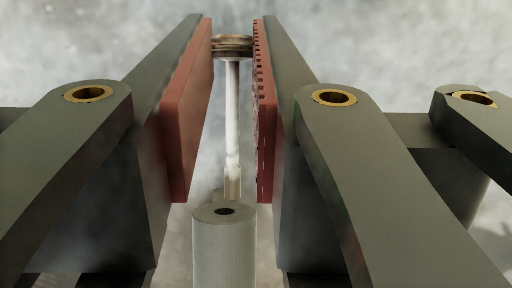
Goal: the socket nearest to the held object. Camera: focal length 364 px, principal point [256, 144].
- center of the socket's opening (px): [224, 211]
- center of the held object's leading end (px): [232, 197]
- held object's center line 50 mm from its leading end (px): [232, 52]
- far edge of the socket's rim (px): [224, 207]
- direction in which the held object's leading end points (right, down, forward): [-0.01, 0.99, 0.17]
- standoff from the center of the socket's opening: 5.9 mm
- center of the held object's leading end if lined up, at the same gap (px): [224, 195]
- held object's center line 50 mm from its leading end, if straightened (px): [232, 52]
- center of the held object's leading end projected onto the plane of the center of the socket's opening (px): [232, 213]
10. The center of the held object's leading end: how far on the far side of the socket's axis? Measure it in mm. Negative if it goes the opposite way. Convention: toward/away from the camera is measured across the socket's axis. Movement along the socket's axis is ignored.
-2.1
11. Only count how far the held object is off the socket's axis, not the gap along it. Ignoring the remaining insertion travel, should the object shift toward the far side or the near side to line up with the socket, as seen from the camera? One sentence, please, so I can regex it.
It should shift toward the far side.
